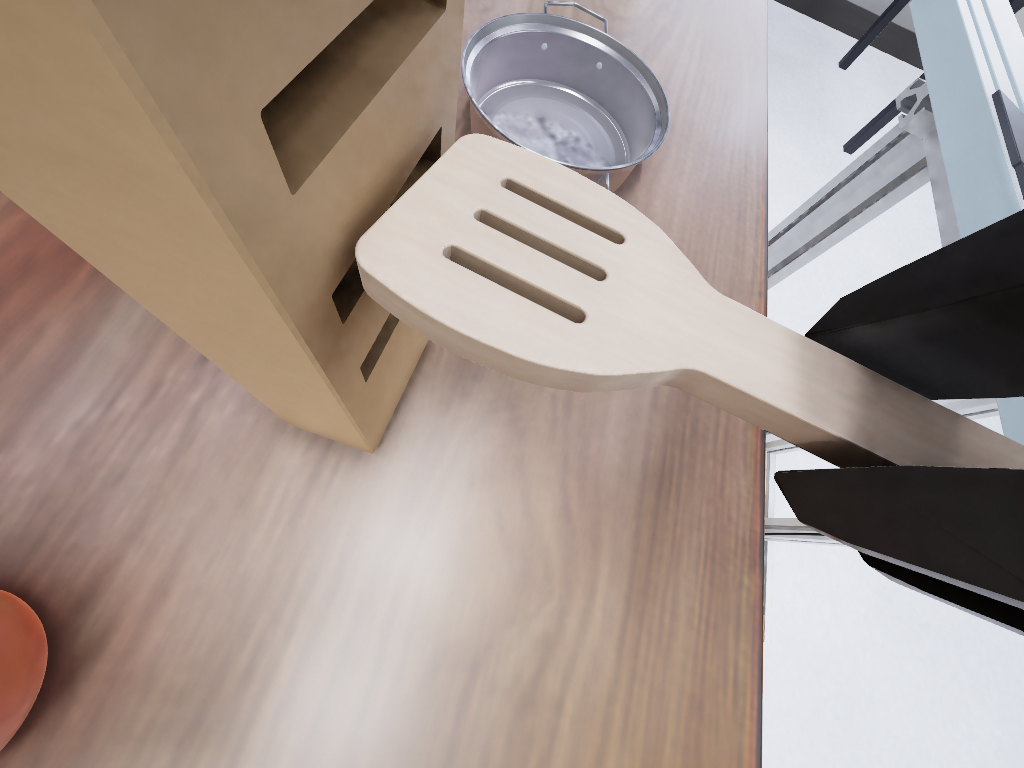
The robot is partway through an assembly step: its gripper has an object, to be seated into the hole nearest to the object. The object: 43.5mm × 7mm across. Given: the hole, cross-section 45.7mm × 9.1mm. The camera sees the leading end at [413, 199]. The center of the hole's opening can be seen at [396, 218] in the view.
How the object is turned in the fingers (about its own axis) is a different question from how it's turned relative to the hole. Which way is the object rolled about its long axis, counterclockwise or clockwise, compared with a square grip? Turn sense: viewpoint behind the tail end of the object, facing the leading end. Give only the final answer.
clockwise
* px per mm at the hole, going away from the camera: 1.9
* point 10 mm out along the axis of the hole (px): [445, 238]

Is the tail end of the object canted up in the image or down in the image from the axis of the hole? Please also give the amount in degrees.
4° down

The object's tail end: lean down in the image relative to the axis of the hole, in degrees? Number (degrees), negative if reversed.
+4
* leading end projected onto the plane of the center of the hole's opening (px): [391, 190]
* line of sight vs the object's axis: 66°

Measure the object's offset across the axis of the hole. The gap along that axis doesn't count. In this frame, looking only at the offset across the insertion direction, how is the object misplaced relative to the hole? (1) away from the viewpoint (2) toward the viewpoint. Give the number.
2
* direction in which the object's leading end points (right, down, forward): [-0.89, -0.45, 0.02]
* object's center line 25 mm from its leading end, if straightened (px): [546, 254]
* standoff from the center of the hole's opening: 4 mm

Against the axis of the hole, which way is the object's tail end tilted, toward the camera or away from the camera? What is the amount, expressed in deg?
7° toward

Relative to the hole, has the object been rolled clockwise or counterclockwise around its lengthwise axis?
clockwise
